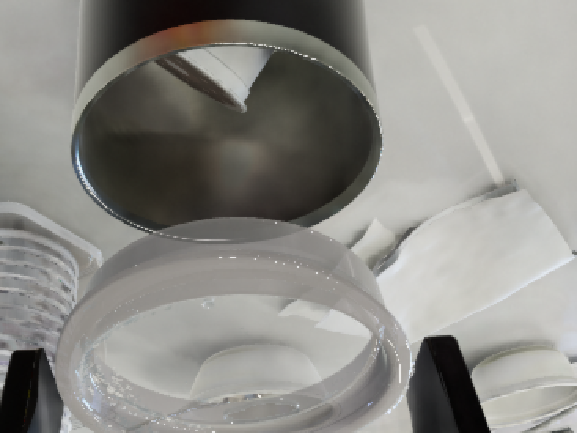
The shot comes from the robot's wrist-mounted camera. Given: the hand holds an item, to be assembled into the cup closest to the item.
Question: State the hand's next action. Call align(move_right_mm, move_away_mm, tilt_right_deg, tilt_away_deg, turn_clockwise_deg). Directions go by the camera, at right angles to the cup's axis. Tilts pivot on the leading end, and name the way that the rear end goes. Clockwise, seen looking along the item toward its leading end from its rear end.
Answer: align(0.2, -11.8, 0, 12, 0)
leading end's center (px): (233, 328)
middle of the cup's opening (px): (227, 162)
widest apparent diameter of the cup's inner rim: 298 px
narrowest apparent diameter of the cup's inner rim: 192 px
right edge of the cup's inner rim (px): (375, 159)
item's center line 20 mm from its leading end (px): (237, 402)
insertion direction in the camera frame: [-0.05, -0.91, 0.42]
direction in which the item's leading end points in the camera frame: [-0.06, -0.79, 0.61]
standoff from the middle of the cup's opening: 40.0 mm
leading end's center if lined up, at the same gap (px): (233, 306)
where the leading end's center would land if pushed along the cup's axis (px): (227, 190)
